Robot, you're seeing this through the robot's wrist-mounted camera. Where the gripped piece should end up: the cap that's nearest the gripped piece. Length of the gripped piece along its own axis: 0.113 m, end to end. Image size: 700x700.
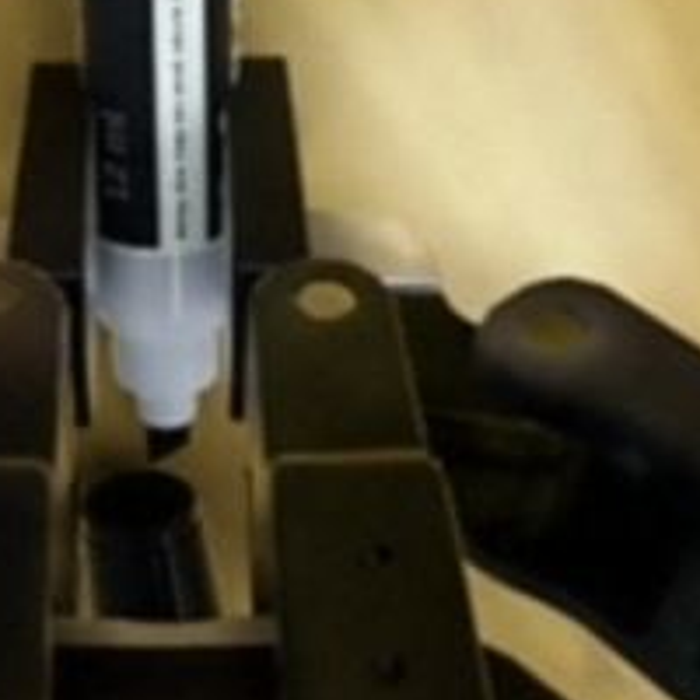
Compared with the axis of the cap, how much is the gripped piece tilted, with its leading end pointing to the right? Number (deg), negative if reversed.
-5
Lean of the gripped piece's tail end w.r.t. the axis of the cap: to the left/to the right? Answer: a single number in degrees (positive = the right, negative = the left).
+5
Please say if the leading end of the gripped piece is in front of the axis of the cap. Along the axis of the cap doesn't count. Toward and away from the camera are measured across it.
Yes
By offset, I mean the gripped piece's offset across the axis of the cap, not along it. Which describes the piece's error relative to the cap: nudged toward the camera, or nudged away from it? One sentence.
It's nudged toward the camera.
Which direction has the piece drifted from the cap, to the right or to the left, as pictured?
It has drifted to the right.
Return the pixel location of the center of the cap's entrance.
(137, 500)
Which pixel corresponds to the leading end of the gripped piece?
(161, 459)
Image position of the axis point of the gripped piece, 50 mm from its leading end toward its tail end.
(149, 75)
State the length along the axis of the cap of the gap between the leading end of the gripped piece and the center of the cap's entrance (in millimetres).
10.1 mm
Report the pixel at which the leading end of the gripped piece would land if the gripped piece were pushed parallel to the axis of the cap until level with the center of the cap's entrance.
(171, 522)
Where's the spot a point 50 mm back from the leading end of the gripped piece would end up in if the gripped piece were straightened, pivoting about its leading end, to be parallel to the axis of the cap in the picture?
(110, 78)
